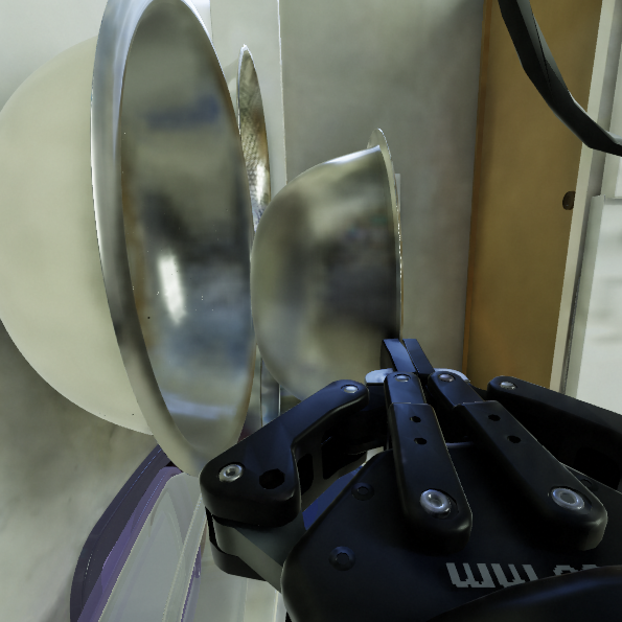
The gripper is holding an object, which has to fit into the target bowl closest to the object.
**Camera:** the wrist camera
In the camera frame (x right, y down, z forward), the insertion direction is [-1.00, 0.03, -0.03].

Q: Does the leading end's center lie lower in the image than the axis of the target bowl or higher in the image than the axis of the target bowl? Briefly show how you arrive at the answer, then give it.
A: Leading end at (262, 295), target bowl at (210, 255)
Gap along the axis ≈ 34.9 mm
Pushed straight in, it lands at (211, 296)
Its miss has a component of 40.7 px down in the image
Scale that way ≈ 1.47 px/mm
Offset = 40.7 / 1.47 = 27.7 mm
So: lower

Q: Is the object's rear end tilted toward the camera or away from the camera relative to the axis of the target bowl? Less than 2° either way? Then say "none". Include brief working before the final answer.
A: If it were straight, the object would be seen about 81° from end-on
It's seen about 81° from end-on
Its rear end leans 81 - 81 = 0°
So: none

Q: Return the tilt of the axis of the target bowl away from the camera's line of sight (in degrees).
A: 74°

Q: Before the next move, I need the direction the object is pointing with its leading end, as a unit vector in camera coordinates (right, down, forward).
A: [-1.00, 0.03, -0.02]

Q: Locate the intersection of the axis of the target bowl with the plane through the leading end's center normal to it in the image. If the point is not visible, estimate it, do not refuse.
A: (261, 254)

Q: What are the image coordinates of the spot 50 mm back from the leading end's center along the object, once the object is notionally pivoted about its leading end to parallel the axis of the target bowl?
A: (334, 293)
